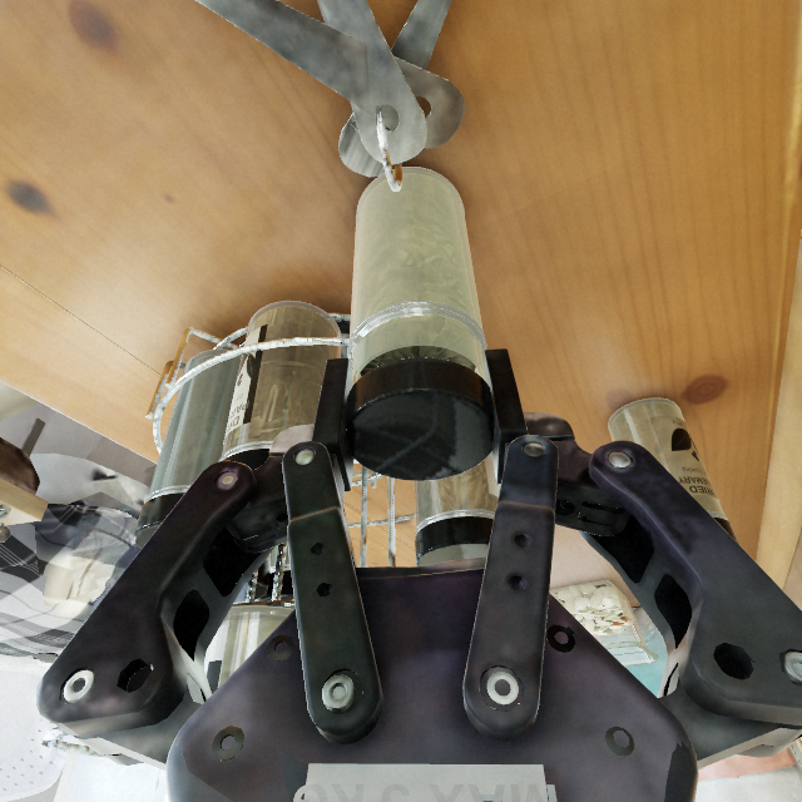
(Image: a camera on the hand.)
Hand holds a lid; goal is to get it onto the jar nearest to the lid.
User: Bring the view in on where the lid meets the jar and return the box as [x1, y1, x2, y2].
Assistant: [350, 220, 630, 500]
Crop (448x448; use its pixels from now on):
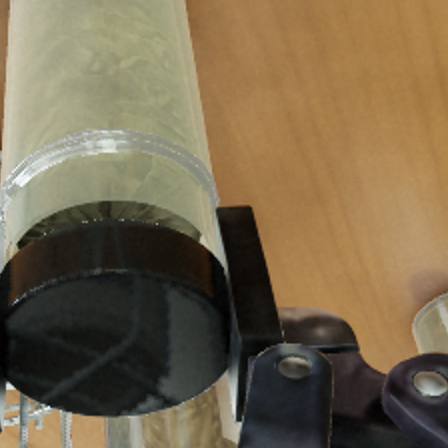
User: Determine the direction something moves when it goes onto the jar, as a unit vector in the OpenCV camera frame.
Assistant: [-0.02, -0.80, 0.60]
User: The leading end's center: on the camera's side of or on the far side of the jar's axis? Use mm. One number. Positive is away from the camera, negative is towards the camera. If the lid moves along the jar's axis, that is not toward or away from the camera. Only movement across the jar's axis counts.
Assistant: 5.8
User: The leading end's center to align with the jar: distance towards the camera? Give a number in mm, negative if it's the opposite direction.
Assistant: 5.8
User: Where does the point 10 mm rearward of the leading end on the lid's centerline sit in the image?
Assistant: (113, 343)
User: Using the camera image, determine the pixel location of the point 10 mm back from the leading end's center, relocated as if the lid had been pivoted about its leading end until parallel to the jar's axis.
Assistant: (114, 345)
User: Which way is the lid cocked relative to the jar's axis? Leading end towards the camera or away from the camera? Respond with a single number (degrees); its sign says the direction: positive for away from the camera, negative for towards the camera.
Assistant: 4
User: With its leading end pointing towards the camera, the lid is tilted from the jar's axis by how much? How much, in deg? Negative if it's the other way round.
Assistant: -4
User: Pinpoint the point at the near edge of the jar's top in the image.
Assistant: (106, 195)
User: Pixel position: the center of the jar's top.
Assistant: (110, 269)
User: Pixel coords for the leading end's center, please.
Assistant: (112, 301)
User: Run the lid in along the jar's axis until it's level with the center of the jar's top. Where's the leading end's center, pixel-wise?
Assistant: (111, 287)
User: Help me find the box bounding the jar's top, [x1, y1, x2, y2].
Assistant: [3, 195, 217, 328]
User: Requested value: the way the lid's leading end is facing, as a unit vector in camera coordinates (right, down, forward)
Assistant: [0.00, -0.76, 0.65]
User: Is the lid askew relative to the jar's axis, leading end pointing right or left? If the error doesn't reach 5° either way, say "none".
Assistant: none
